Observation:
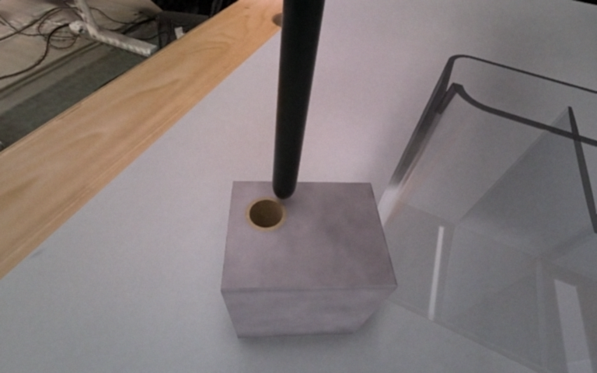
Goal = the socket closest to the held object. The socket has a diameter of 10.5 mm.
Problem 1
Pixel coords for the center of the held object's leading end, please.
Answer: [282, 196]

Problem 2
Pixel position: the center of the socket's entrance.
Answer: [266, 213]

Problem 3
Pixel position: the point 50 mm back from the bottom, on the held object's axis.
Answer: [300, 35]

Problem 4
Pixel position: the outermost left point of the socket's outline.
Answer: [249, 212]

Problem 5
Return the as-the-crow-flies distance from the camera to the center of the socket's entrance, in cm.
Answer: 9.3 cm

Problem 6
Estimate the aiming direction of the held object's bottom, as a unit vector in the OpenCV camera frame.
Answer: [-0.11, 0.65, 0.76]

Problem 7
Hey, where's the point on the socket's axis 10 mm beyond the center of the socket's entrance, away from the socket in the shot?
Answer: [265, 194]

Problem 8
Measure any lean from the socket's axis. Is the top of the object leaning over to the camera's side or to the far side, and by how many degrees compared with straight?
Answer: To the far side, 1.9 degrees.

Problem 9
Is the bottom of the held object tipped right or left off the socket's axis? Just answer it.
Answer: Left

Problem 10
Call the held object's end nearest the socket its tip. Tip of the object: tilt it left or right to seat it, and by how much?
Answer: Right by 1.5°

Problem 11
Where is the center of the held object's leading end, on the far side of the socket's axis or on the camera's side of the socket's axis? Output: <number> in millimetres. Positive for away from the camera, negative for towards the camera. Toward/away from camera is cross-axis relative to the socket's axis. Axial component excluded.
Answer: 5.5

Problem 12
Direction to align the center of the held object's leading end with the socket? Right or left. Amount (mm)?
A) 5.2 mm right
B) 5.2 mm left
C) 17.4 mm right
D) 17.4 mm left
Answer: B
